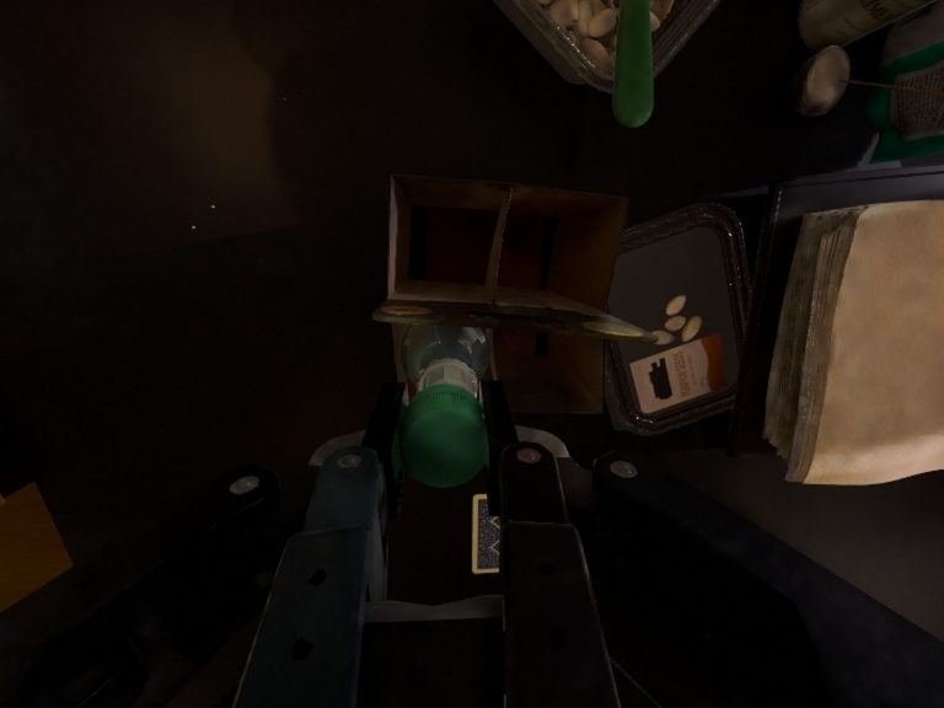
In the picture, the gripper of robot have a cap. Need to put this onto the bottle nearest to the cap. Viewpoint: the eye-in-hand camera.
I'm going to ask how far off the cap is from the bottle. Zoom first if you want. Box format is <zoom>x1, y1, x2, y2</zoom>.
<zoom>340, 330, 520, 510</zoom>
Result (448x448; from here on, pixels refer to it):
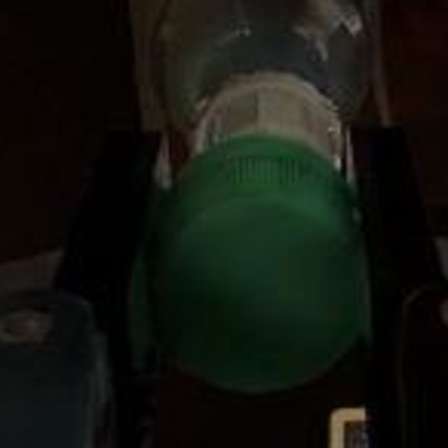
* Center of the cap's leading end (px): (259, 223)
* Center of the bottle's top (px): (269, 183)
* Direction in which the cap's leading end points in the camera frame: [-0.06, -0.28, 0.96]
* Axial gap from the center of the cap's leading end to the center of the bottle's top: 22.5 mm
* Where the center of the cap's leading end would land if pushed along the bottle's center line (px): (257, 158)
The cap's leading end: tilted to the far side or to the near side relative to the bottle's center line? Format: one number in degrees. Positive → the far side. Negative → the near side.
0
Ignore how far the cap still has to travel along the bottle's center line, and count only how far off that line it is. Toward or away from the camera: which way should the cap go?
Away from the camera
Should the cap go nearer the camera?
No
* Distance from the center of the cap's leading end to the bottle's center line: 4.5 mm
